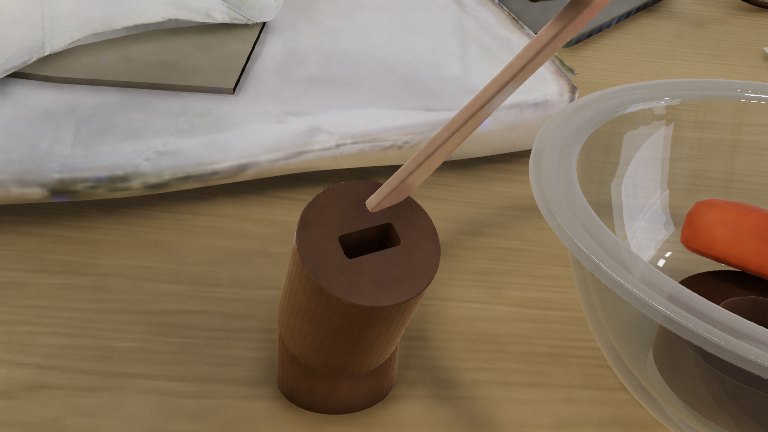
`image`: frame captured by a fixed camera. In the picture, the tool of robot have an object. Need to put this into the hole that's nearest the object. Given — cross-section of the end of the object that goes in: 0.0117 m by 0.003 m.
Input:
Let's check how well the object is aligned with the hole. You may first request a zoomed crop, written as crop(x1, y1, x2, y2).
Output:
crop(300, 50, 500, 250)
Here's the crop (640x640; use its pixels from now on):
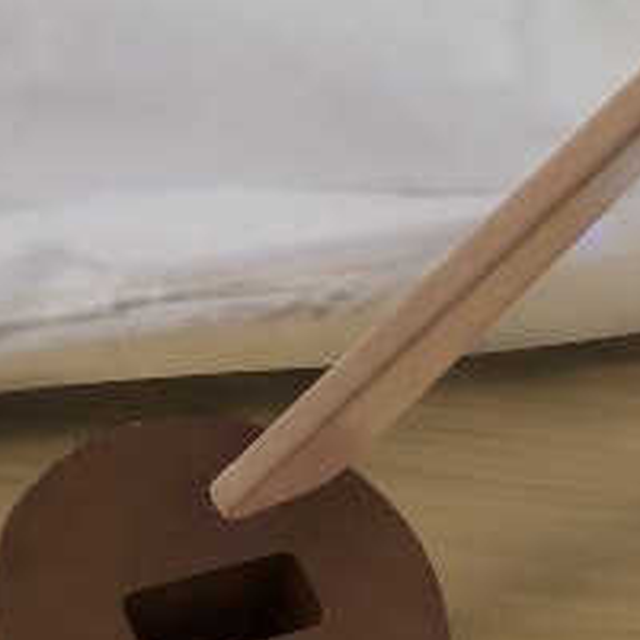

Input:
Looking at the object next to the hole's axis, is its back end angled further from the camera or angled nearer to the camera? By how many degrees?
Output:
2 deg nearer

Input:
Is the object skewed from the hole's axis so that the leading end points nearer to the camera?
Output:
no

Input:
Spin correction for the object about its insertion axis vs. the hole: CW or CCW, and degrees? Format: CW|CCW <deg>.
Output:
CW 9

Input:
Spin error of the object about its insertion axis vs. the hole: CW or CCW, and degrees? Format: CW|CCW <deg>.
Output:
CCW 9

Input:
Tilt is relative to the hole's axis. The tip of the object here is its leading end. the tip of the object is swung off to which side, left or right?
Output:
left

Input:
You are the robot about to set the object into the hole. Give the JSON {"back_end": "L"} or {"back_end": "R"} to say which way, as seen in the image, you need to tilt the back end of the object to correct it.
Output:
{"back_end": "L"}

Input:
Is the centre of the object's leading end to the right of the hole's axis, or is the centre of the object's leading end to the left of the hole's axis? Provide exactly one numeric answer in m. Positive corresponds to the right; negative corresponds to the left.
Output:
-0.0005
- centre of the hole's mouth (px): [223, 609]
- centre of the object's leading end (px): [263, 491]
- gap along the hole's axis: 0.0169 m
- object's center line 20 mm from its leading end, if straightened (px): [322, 338]
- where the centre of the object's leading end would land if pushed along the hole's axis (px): [220, 602]
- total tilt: 14 deg
